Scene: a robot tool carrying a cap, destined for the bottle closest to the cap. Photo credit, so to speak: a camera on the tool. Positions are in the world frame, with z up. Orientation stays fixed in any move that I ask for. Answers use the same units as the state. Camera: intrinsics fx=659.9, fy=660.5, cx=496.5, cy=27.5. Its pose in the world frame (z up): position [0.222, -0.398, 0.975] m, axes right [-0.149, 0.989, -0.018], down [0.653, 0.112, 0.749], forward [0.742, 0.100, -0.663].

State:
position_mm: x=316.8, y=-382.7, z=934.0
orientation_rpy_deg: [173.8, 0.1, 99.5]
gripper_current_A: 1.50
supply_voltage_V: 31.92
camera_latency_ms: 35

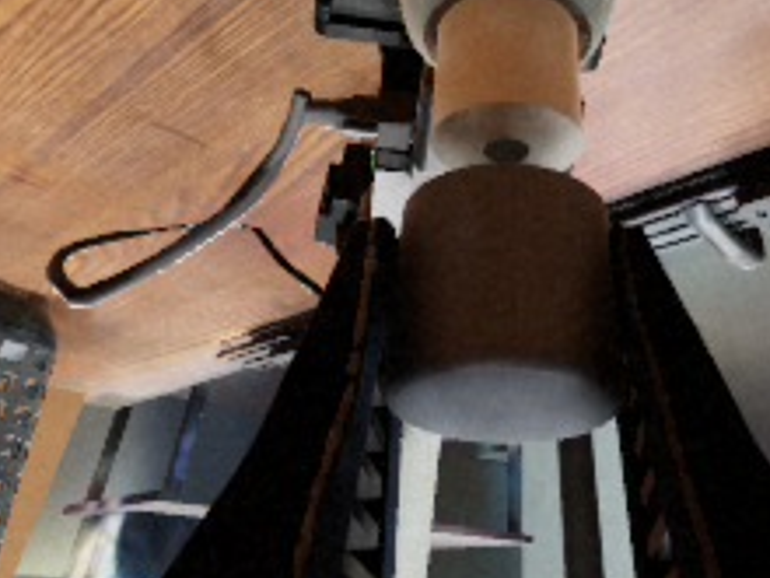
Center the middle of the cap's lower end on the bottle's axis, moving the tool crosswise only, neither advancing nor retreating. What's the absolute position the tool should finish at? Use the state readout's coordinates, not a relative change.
x=317.4, y=-382.5, z=934.0
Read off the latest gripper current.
1.50 A
